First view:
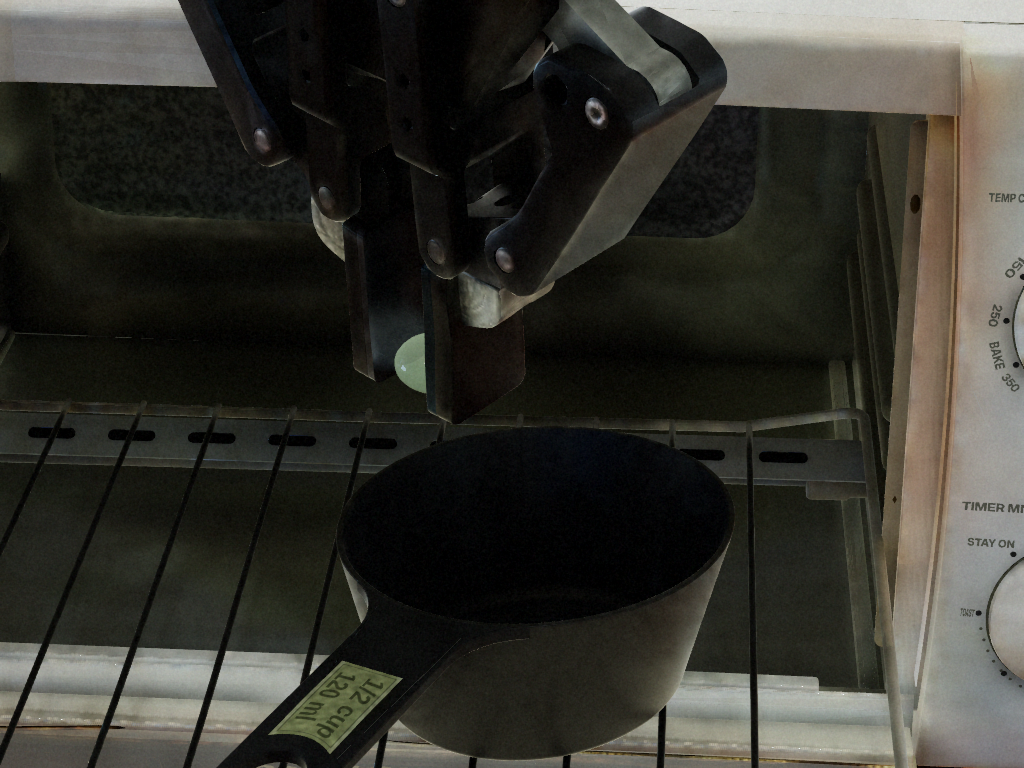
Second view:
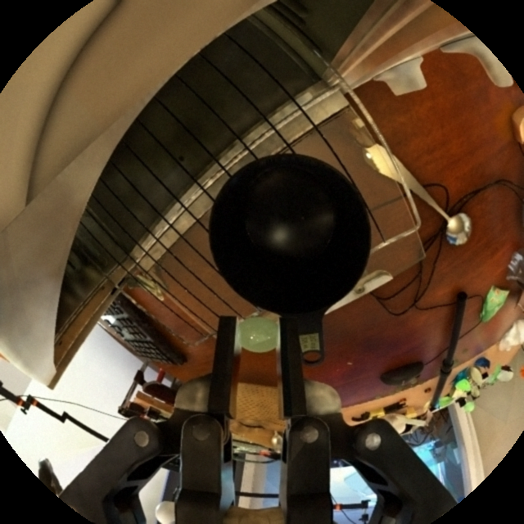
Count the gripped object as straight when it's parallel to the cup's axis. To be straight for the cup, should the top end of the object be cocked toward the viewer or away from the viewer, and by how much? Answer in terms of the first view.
Away from the viewer, 3°
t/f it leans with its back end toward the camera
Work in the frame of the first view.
true
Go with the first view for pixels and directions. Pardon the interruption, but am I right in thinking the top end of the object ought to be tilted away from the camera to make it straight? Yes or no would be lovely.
Yes
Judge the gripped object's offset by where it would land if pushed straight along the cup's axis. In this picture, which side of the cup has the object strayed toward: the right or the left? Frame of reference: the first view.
It has strayed toward the left.
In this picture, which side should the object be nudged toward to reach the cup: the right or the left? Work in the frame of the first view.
It should be nudged toward the right.
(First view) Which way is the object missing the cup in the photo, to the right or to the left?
It's missing it to the left.
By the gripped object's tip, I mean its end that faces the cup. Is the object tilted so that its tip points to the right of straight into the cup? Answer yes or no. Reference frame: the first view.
no
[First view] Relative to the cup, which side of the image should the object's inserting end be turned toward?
Right
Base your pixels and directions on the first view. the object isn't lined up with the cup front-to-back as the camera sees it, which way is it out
forward, toward the camera
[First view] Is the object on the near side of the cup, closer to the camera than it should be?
Yes
